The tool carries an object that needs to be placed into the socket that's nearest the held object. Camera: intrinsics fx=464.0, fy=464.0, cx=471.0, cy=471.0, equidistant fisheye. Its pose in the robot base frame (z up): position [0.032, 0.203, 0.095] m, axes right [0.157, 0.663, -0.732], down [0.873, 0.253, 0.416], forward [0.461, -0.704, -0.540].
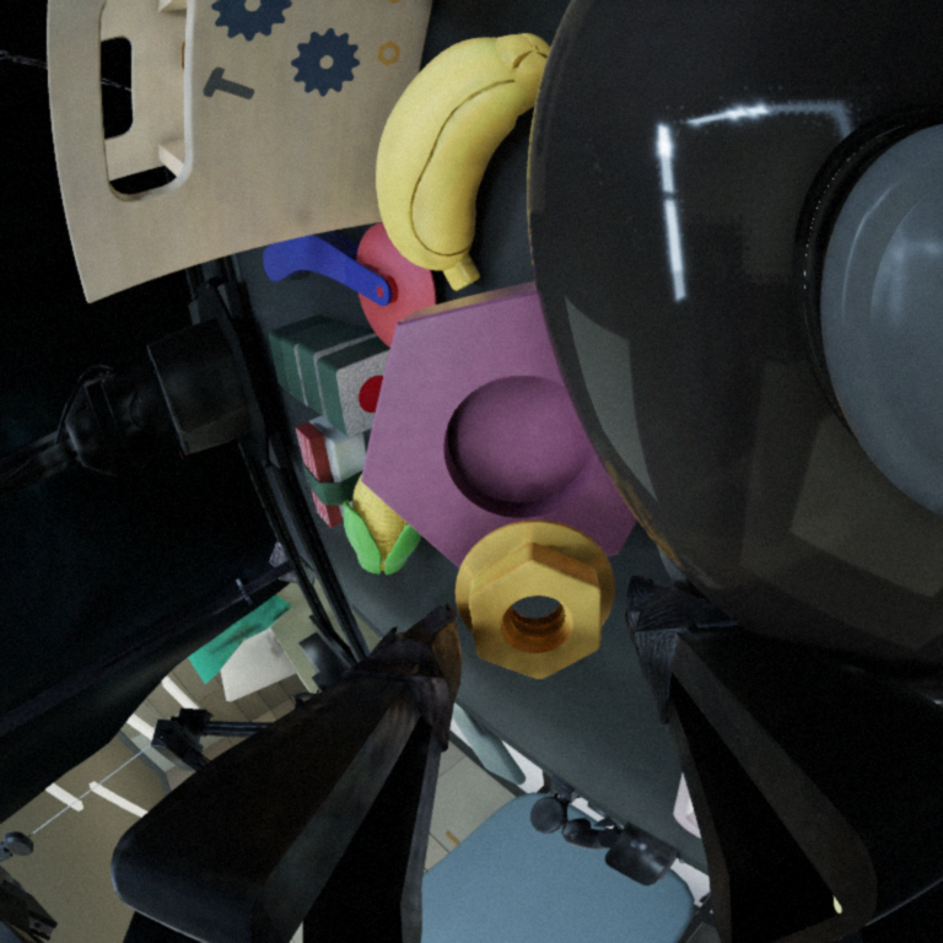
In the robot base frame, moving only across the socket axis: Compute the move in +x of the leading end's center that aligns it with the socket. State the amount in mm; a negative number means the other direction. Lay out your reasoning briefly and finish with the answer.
Move right ≈ -0.6 mm, along [0.03, 0.72, -0.70]
Move away from the camera ≈ -23.3 mm, along [1.00, 0.00, 0.04]
x: -0.6 × 0.03 + -23.3 × 1.0 = -23.3 mm
Answer: -23.3
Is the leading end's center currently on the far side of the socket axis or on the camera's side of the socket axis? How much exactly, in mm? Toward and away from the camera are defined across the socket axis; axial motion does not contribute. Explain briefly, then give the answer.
Leading end at (535, 592), socket at (521, 451)
Gap along the axis ≈ 22.5 mm
Pushed straight in, it lands at (531, 534)
Its miss has a component of 83.3 px away from the camera
Scale that way ≈ 3.57 px/mm
Offset = 83.3 / 3.57 = 23.3 mm
Answer: 23.3 mm to the far side
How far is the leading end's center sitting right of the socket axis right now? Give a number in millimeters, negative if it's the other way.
0.6
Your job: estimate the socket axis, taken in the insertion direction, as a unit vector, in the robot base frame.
[0.03, -0.70, -0.71]
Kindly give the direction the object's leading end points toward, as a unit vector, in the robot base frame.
[0.22, -0.68, -0.70]
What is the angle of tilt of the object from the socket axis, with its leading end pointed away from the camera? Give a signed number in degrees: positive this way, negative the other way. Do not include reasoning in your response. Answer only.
11
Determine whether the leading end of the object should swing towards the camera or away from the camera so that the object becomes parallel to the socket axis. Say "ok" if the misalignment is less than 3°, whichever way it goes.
Towards
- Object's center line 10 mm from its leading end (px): (536, 617)
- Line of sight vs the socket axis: 24°
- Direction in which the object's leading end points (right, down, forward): [0.10, -0.27, 0.96]
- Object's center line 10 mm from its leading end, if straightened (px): (537, 624)
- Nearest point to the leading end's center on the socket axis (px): (525, 499)
